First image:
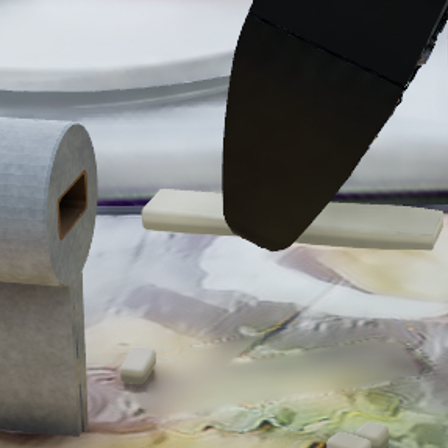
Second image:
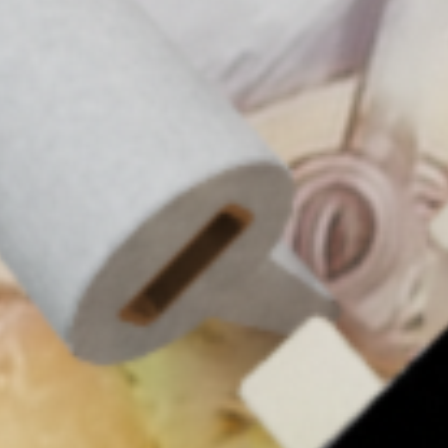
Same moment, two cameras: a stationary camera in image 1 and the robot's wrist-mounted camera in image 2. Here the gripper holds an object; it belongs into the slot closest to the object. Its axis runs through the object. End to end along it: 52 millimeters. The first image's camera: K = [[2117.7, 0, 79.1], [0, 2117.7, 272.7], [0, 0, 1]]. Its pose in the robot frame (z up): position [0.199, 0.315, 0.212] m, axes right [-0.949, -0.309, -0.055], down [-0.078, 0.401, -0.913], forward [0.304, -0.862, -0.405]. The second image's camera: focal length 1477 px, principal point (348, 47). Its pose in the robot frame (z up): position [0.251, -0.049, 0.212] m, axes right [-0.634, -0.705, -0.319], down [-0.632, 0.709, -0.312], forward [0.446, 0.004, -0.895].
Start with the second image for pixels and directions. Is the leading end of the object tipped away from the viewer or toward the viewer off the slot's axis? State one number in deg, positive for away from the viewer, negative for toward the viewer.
-0.3
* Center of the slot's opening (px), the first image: (72, 204)
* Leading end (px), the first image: (149, 208)
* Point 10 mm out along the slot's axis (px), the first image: (125, 208)
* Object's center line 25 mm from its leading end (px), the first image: (285, 219)
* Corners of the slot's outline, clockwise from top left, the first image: (84, 171), (86, 207), (61, 237), (58, 201)
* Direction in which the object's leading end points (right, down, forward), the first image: [-0.95, -0.09, 0.31]
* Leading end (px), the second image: (279, 351)
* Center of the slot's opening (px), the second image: (187, 265)
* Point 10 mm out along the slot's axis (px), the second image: (244, 333)
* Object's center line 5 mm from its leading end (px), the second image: (309, 387)
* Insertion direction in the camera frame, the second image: [-0.63, -0.63, 0.45]
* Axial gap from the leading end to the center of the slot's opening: 14.0 mm
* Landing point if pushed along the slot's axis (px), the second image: (199, 256)
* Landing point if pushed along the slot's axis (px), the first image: (75, 203)
